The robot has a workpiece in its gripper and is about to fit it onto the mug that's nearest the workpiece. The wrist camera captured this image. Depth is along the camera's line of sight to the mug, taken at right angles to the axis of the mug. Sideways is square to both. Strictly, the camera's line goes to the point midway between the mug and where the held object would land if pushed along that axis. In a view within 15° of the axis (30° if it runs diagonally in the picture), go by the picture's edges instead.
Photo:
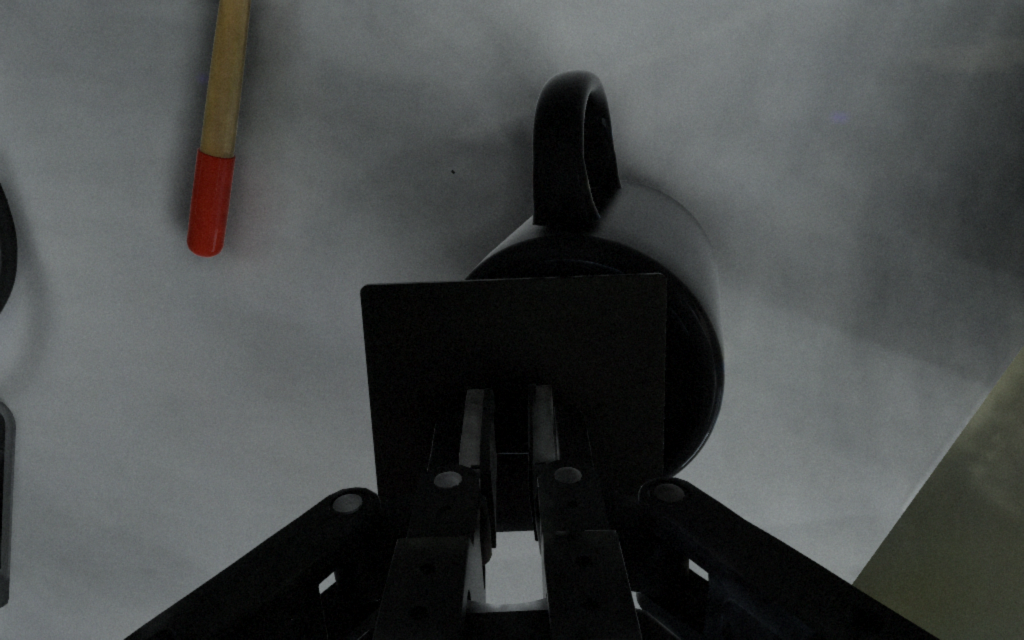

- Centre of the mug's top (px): (571, 380)
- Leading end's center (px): (518, 419)
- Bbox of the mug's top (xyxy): [437, 245, 717, 502]
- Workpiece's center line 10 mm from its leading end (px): (519, 434)
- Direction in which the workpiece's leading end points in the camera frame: [-0.02, -0.25, 0.97]
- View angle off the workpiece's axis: 22°
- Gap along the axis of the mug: 16 mm
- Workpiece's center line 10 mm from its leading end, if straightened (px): (508, 437)
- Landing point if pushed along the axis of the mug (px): (531, 393)

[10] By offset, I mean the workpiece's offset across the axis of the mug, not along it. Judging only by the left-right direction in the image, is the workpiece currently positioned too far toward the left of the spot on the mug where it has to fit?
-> Yes

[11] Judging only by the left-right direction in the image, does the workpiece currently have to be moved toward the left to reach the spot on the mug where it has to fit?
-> No

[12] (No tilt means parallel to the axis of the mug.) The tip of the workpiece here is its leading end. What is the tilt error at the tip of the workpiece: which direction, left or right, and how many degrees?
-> Left, 12°

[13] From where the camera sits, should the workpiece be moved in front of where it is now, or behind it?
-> in front

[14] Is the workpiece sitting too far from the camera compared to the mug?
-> Yes

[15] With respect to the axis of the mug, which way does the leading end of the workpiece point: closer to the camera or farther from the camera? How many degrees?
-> 12° farther

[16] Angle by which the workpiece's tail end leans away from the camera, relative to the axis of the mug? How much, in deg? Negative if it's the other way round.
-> -12
